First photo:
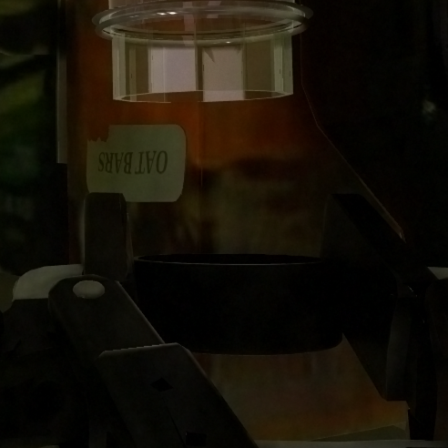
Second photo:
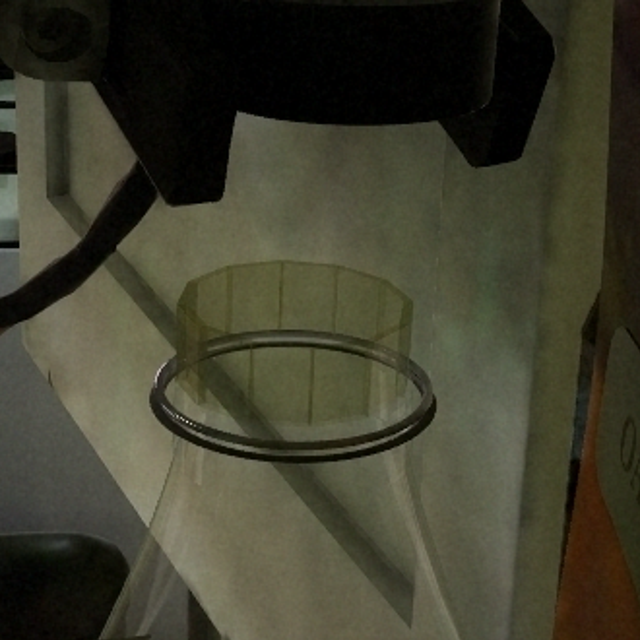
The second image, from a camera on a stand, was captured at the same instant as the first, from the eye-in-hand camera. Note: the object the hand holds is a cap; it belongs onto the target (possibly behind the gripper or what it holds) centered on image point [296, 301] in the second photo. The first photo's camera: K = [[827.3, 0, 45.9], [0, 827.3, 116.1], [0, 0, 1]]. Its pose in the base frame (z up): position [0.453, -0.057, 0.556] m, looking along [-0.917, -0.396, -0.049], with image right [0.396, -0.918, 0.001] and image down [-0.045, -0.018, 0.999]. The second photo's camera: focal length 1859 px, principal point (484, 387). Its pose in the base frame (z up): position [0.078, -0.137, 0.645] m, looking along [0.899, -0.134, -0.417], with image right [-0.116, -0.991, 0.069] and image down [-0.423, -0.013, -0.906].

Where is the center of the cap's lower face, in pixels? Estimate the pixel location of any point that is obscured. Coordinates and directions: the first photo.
(229, 256)
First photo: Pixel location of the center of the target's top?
(200, 97)
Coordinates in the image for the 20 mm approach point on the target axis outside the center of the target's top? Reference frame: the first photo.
(201, 204)
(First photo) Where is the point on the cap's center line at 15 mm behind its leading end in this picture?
(232, 337)
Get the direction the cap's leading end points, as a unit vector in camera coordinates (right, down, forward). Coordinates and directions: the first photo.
[-0.02, -0.99, 0.11]
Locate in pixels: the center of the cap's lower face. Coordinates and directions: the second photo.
(349, 94)
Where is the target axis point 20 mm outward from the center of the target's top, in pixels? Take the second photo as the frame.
(300, 165)
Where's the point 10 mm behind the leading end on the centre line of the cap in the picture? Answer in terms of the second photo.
(351, 20)
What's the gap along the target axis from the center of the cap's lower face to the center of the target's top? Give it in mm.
30.2 mm
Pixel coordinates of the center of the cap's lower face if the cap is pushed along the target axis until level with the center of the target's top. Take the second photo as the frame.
(341, 303)
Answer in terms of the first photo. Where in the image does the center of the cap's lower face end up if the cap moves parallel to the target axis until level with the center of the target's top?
(227, 98)
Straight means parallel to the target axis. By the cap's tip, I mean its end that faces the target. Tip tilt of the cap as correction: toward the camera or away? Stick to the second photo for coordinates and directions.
As correction, the tip should be tilted 3° away from the camera.
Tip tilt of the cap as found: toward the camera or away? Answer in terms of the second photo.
As found, the tip is tilted 3° toward the camera.
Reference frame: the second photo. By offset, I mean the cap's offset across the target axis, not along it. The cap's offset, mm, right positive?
6.2 mm
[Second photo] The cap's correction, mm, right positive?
-6.2 mm
